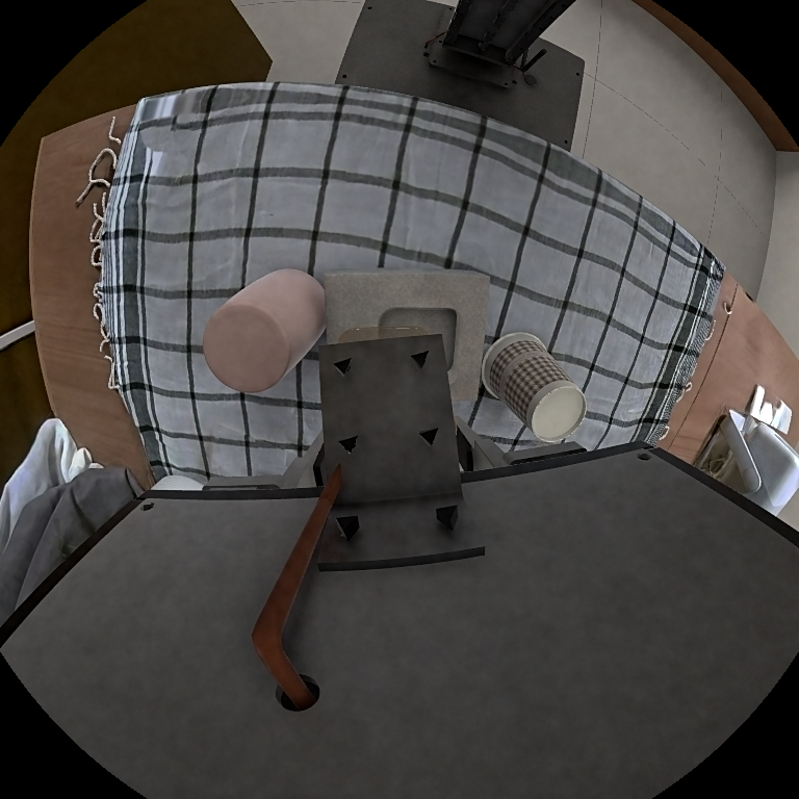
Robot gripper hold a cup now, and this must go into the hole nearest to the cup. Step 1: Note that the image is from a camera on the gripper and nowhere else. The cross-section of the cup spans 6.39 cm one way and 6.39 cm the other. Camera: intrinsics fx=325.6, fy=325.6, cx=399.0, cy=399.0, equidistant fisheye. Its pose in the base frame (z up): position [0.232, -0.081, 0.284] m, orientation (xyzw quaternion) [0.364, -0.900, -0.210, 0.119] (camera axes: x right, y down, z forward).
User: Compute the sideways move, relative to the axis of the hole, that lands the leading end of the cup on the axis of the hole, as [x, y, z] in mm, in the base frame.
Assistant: [-16.3, -22.8, 0.0]
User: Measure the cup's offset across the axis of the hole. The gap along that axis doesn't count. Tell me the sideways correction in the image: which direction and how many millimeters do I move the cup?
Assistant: Right, 28.1 mm
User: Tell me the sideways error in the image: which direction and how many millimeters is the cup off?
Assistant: Left, 28.1 mm
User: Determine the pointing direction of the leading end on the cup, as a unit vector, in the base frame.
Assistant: [0.08, -0.05, -1.00]
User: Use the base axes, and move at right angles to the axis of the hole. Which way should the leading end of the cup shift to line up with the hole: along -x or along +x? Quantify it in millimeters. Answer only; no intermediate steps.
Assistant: 16.3 mm -x
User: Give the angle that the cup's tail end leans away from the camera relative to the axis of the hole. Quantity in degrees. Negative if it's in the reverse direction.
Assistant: 5
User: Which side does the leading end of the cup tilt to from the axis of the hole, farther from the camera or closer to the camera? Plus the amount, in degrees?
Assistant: 5 degrees closer
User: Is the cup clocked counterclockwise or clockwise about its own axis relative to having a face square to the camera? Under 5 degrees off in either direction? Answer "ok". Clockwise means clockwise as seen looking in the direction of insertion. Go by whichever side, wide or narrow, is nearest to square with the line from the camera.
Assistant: ok
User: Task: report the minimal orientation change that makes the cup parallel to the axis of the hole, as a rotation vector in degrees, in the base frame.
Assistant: [3, 4, 0]
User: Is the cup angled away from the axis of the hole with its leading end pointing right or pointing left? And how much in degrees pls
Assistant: 0 degrees
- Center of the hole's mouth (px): [420, 348]
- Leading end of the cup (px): [385, 369]
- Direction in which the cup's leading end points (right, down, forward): [-0.08, -0.54, 0.84]
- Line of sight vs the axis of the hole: 20 degrees
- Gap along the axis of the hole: 29.1 mm
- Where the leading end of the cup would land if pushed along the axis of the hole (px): [384, 355]
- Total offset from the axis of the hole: 28.1 mm
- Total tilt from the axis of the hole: 5 degrees
